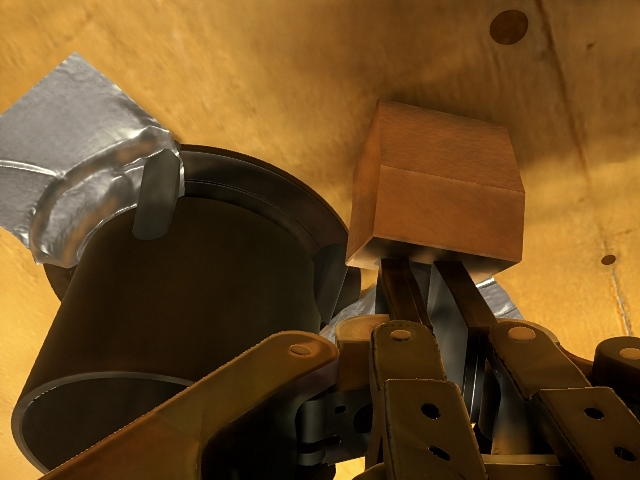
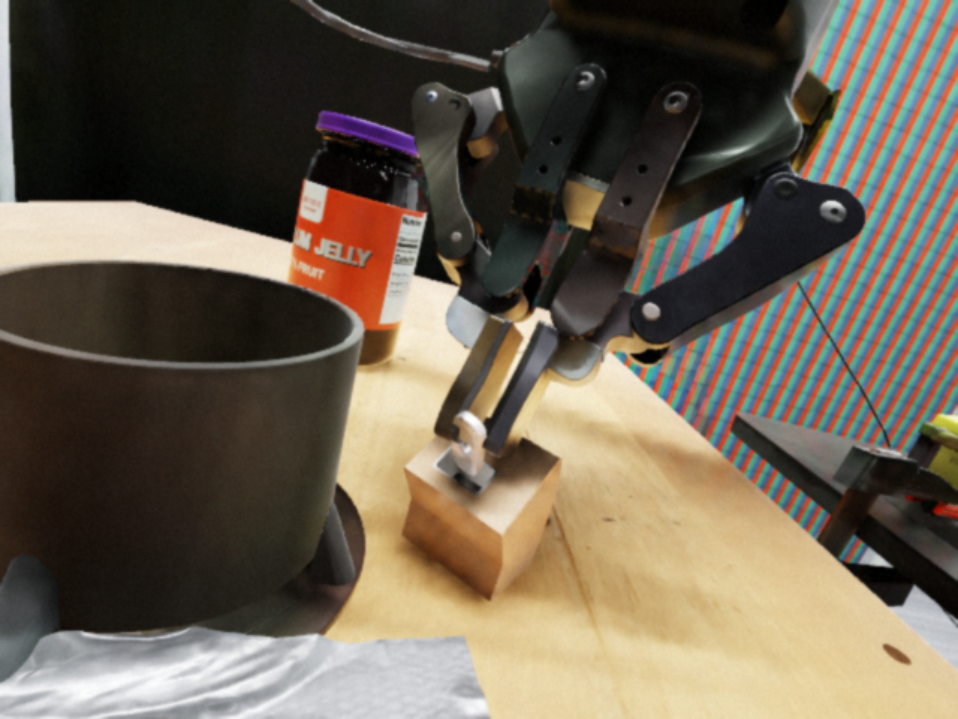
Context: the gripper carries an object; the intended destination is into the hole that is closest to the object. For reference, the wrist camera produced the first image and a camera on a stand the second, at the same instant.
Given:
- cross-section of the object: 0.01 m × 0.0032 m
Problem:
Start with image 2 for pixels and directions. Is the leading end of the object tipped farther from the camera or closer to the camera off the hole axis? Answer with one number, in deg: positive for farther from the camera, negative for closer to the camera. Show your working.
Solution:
If it were straight, the object would be seen about 34° from end-on
It's seen about 31° from end-on
Its tail end leans 34 - 31 = 3° closer to the camera, so its leading end points farther from the camera
Answer: 3
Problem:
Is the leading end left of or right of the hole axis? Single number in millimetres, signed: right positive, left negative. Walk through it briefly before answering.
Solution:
Leading end at [466, 467], hole at [465, 468]
Gap along the axis ≈ 0.5 mm
Pushed straight in, it lands at [466, 468]
Its miss has a component of 1.5 px right
Scale that way ≈ 3.39 px/mm
Offset = 1.5 / 3.39 = 0.4 mm
Answer: 0.4
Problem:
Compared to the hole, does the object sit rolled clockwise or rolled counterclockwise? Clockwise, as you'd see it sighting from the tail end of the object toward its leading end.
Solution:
clockwise
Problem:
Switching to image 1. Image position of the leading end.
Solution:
[412, 268]
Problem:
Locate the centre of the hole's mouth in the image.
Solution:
[410, 266]
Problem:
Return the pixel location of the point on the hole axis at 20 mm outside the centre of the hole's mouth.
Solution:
[403, 342]
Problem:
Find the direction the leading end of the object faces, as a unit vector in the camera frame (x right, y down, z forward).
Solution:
[0.02, -0.96, 0.28]
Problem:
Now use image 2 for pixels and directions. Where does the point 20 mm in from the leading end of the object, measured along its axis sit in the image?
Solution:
[469, 427]
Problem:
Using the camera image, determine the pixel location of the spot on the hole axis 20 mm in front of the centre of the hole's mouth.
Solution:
[460, 425]
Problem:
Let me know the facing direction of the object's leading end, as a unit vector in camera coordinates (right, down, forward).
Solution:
[-0.06, 0.69, 0.72]
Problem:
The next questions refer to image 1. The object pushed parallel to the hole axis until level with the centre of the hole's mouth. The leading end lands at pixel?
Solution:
[412, 266]
